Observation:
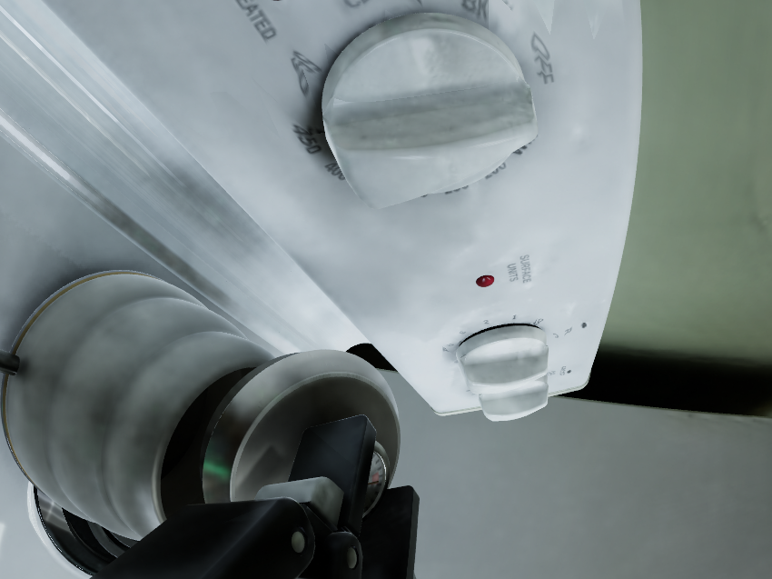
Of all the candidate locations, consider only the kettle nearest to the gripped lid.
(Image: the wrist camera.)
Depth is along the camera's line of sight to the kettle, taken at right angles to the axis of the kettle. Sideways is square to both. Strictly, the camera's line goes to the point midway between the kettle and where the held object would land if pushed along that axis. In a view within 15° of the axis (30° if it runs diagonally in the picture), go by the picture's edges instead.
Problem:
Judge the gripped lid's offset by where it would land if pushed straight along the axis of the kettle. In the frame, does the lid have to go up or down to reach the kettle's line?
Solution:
It has to go down in the frame.
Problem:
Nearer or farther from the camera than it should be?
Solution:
farther
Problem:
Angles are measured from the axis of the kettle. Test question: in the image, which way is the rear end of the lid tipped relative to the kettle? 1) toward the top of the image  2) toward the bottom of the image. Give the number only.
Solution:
2
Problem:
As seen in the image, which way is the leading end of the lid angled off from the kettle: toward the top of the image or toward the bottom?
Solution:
top
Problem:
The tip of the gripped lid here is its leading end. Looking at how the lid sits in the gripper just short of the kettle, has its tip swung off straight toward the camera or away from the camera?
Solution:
Its tip has swung 20° away from the camera.
